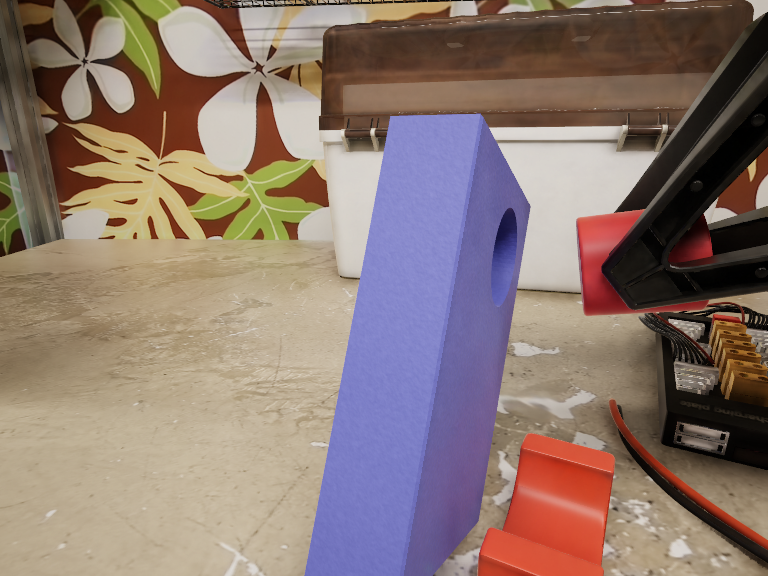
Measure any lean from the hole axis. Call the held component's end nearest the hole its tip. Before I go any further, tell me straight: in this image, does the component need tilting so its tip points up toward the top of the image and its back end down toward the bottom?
Yes
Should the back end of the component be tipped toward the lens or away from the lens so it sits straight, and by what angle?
Toward the lens, 6°
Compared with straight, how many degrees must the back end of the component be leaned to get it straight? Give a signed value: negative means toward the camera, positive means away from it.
-6°
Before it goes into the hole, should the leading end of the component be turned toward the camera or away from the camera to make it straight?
away
